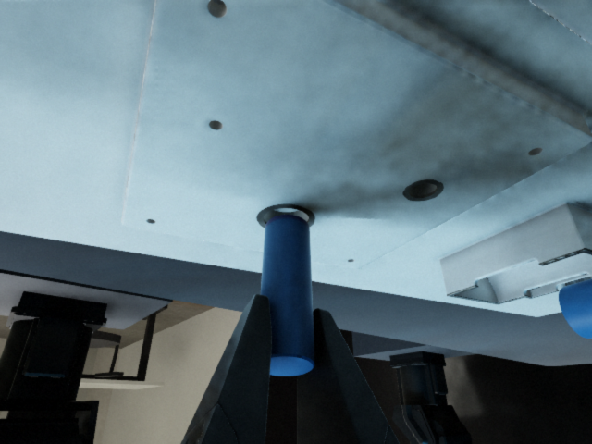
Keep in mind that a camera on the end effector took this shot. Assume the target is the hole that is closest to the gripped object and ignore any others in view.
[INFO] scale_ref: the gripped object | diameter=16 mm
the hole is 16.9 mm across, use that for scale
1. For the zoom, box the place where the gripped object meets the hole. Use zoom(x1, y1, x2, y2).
zoom(200, 140, 450, 390)
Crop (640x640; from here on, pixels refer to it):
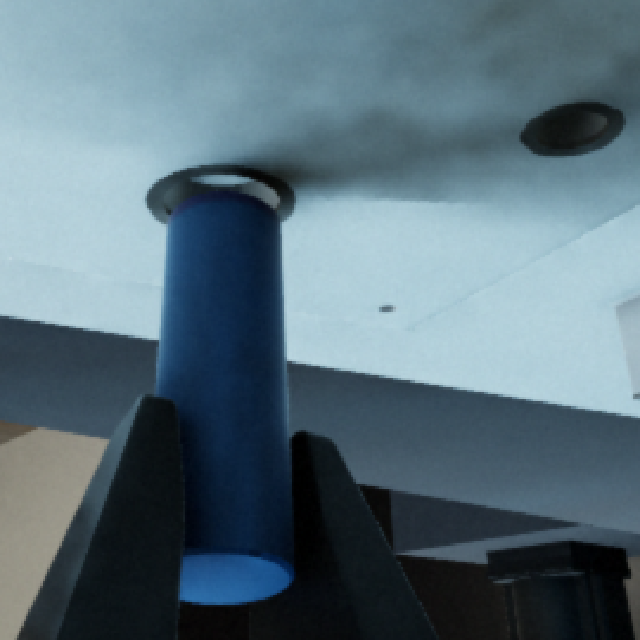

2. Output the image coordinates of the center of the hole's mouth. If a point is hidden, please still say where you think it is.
[221, 204]

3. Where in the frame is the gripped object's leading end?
[224, 226]

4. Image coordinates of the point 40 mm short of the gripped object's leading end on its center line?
[220, 498]

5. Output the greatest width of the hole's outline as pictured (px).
117 px

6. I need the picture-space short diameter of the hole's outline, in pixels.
55 px

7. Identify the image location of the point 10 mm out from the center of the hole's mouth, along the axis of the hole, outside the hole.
[220, 266]

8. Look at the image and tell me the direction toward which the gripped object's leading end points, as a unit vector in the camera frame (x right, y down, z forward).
[0.00, -0.75, 0.66]

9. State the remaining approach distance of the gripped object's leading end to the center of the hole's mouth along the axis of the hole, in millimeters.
5.1 mm

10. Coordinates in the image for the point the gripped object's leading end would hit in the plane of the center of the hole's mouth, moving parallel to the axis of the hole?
[224, 195]

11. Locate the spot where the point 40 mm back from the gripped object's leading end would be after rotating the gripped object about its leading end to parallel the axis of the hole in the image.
[222, 522]

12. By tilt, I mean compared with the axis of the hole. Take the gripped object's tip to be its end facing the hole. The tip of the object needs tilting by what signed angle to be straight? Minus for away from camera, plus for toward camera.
+13.3°

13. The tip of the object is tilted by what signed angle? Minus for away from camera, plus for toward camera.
-13.3°

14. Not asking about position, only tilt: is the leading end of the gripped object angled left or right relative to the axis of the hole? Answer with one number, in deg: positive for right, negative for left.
0.4

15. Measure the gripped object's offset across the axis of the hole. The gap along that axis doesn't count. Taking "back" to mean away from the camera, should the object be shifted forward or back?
back
